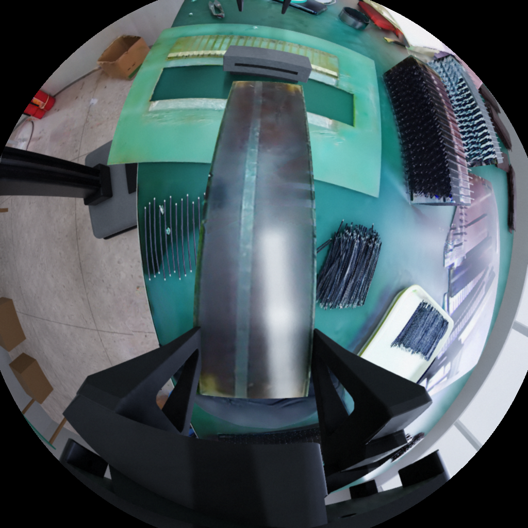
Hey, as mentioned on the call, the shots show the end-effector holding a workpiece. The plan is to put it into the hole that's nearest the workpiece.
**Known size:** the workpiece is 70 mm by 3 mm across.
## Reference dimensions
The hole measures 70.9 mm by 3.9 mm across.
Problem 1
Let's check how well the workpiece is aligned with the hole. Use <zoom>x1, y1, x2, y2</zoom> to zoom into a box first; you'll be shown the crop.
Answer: <zoom>90, 10, 410, 330</zoom>
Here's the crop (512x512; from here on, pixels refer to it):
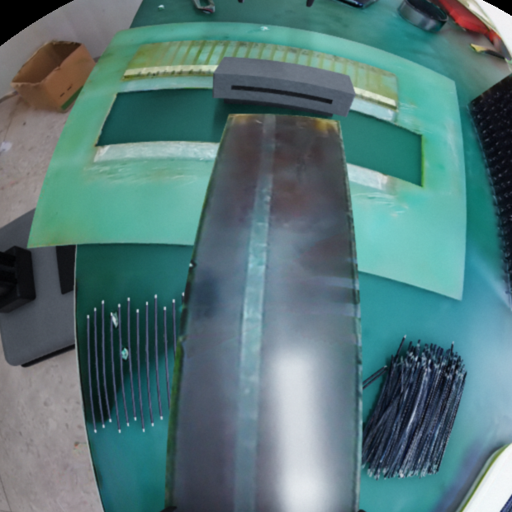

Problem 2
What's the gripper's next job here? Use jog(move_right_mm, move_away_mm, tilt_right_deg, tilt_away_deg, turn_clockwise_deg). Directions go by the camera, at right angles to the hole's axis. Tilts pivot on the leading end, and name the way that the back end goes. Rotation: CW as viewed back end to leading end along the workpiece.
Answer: jog(-3.1, -4.8, 0, -1, 6)
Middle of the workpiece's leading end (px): (284, 116)
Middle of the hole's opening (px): (282, 92)
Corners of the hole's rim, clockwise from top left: (231, 85), (332, 100), (331, 104), (230, 89)
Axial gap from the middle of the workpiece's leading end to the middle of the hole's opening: 33 mm
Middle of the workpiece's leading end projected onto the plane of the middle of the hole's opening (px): (286, 98)
